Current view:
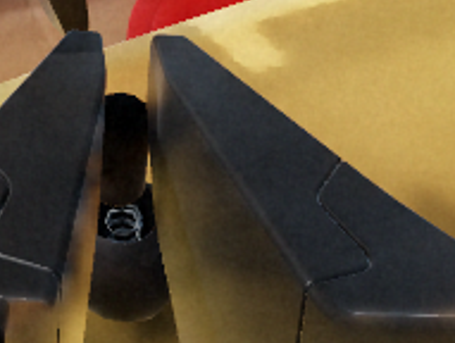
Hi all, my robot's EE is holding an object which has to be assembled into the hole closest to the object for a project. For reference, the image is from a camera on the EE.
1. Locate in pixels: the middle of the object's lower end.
x=115, y=184
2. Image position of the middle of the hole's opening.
x=123, y=210
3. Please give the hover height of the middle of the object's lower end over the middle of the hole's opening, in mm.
3 mm
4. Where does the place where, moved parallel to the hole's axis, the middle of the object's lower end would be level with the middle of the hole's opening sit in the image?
x=116, y=198
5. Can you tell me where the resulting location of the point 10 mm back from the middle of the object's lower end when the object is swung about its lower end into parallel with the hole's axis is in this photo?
x=113, y=130
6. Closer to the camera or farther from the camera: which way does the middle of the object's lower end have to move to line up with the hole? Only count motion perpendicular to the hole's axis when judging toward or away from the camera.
Closer
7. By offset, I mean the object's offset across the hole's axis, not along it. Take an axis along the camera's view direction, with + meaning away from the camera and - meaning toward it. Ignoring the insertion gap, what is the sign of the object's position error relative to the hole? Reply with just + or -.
+
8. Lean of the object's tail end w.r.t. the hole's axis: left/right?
Right
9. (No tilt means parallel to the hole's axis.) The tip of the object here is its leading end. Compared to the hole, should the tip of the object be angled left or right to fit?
Right.
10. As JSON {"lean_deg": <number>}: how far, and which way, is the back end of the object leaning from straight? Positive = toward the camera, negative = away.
{"lean_deg": -3.3}
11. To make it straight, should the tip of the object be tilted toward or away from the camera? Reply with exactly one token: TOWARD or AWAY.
AWAY
